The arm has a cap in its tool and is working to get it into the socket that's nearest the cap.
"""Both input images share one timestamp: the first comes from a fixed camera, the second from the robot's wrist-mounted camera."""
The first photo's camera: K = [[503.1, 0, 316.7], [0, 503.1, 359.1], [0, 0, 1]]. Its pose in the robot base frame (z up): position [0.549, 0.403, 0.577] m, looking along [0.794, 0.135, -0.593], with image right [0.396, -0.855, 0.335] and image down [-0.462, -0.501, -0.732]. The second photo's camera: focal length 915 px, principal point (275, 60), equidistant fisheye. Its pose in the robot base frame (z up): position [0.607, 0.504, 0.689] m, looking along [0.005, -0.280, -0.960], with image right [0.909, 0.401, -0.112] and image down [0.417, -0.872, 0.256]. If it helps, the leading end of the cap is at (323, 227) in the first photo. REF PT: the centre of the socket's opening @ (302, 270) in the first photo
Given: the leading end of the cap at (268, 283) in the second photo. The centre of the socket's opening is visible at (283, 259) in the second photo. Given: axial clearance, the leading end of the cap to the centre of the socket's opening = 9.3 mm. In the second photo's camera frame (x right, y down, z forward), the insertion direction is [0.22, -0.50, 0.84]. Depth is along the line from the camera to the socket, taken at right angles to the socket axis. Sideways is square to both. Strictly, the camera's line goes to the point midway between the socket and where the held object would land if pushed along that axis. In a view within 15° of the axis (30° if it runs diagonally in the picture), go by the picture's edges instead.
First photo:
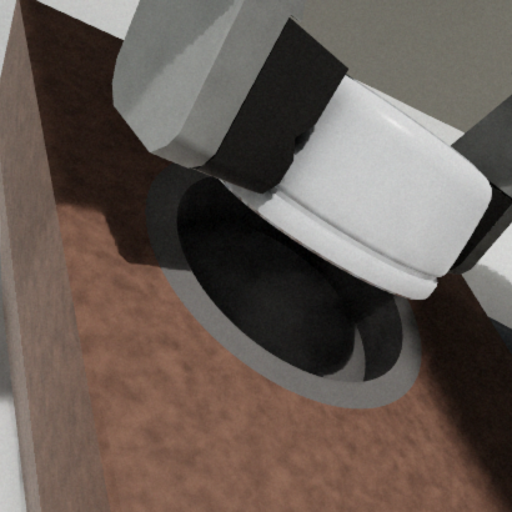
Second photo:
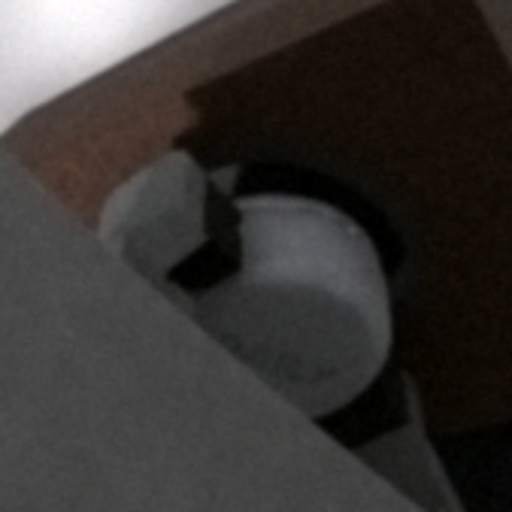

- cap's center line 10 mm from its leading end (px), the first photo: (357, 170)
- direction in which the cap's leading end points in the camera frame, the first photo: [-0.52, 0.77, 0.38]
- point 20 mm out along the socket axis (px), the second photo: (258, 335)
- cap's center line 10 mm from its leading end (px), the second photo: (273, 321)
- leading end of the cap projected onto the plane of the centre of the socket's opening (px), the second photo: (280, 250)
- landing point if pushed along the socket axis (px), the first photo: (291, 265)
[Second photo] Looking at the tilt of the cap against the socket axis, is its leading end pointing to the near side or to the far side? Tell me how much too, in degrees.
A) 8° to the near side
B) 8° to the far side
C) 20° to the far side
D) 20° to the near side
B
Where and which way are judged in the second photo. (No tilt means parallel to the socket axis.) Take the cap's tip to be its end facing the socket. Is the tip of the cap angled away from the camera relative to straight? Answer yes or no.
yes
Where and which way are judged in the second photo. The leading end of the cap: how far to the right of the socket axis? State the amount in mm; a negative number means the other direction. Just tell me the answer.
-1.2
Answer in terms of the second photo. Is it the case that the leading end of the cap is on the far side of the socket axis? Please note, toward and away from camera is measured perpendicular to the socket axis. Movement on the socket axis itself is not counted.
no
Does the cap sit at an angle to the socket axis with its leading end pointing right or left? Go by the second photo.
left
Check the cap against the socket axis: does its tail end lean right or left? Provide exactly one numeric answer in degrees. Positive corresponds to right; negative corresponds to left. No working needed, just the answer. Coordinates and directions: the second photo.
16
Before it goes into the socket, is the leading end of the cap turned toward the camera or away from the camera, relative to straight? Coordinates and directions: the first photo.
toward
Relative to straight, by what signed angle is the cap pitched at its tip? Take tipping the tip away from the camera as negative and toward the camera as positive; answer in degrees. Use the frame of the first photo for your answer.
+16°
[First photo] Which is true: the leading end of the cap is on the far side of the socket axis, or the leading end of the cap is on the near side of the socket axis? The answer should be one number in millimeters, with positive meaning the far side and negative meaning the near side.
-1.2
